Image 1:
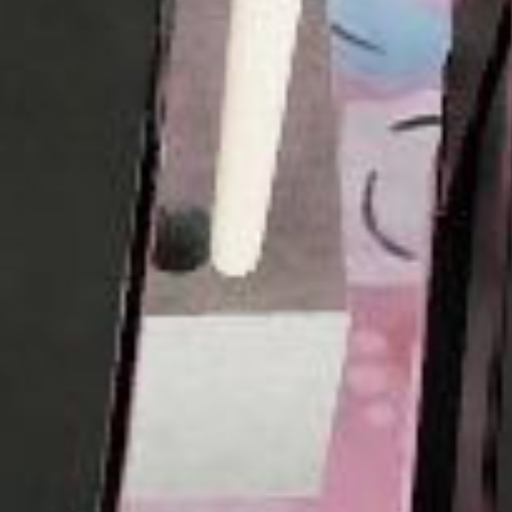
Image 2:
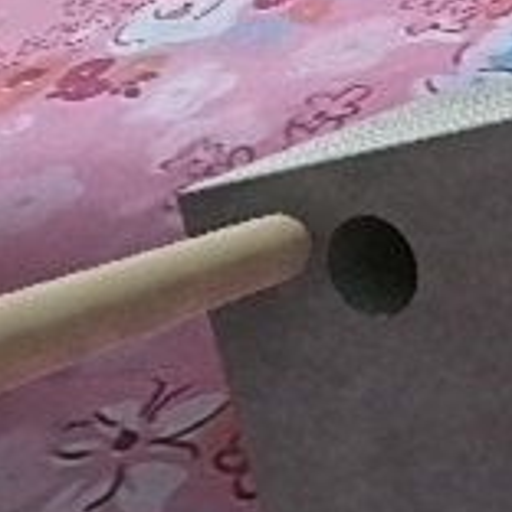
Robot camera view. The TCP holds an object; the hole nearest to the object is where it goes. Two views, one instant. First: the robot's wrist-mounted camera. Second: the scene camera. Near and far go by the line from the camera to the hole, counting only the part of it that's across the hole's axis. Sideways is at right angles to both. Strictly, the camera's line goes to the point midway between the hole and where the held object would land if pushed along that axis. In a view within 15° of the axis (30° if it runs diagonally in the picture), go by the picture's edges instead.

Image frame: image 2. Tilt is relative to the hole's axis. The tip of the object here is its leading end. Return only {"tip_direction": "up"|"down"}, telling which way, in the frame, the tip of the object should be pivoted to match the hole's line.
{"tip_direction": "up"}
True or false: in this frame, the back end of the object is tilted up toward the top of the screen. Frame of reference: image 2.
True
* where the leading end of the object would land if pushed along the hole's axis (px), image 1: (233, 265)
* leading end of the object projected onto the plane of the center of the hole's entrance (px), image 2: (302, 237)
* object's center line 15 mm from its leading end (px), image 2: (164, 286)
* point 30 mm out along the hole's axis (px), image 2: (110, 407)
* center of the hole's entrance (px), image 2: (371, 266)
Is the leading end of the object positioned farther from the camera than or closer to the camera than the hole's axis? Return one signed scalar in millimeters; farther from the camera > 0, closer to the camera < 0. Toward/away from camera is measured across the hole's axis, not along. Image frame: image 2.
4.3
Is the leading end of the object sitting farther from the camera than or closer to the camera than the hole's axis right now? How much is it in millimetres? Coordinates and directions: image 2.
4.3 mm farther
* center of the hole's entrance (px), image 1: (177, 237)
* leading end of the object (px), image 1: (233, 257)
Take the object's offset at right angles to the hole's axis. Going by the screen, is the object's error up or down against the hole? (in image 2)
The error is up on the screen.
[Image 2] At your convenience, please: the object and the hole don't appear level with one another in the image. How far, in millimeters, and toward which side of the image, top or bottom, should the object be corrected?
Toward the bottom, 4.0 mm
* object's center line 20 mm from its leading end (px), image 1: (245, 164)
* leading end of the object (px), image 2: (290, 242)
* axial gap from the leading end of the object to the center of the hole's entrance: 1.6 mm
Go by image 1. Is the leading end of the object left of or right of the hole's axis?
right
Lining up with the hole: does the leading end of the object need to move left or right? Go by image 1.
left
